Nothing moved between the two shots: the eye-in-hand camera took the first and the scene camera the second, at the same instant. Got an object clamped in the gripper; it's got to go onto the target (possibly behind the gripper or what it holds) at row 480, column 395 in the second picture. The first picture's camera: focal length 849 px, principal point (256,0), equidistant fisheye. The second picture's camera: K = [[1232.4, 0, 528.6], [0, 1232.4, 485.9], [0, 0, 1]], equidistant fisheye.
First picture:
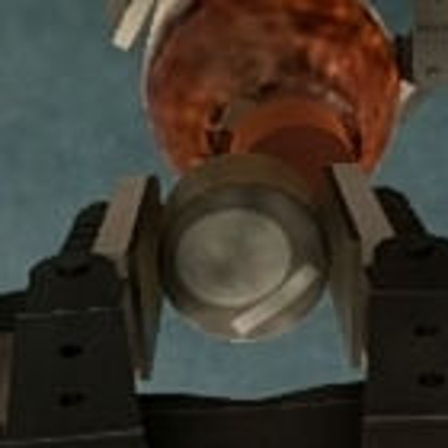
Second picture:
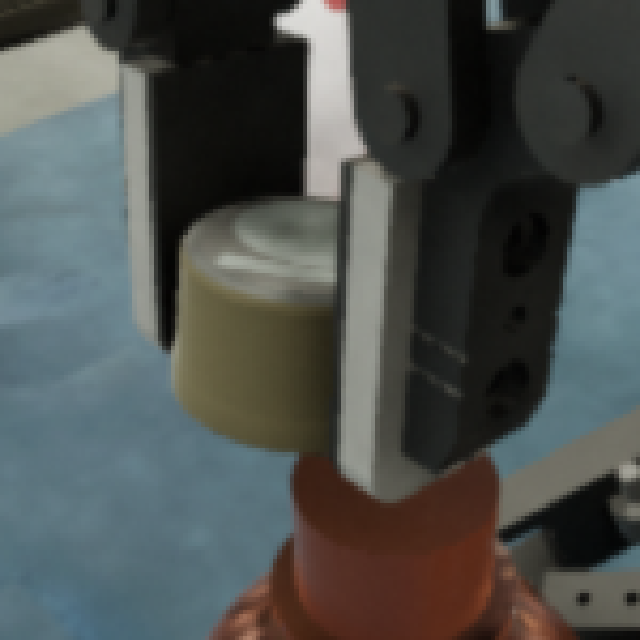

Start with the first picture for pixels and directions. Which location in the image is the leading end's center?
(242,231)
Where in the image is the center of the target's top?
(298,184)
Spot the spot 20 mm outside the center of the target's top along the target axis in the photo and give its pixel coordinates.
(312,231)
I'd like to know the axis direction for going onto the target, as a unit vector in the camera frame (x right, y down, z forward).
[-0.08, -0.21, 0.97]
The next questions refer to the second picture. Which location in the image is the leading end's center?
(303,382)
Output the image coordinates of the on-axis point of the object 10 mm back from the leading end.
(309,306)
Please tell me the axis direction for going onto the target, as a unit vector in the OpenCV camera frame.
[-0.09, 0.74, 0.67]
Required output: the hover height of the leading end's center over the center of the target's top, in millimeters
10
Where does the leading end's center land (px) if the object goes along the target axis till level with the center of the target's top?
(305,448)
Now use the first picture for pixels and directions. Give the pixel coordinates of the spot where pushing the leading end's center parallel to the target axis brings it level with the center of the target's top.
(239,206)
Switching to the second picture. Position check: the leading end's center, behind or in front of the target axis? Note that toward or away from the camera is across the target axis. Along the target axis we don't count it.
behind
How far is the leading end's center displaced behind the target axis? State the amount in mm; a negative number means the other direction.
+6
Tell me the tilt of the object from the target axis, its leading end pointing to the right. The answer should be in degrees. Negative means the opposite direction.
-5
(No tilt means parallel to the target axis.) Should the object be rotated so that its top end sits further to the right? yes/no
no
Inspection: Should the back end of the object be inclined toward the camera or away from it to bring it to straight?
The back end should be inclined 7° toward the camera.
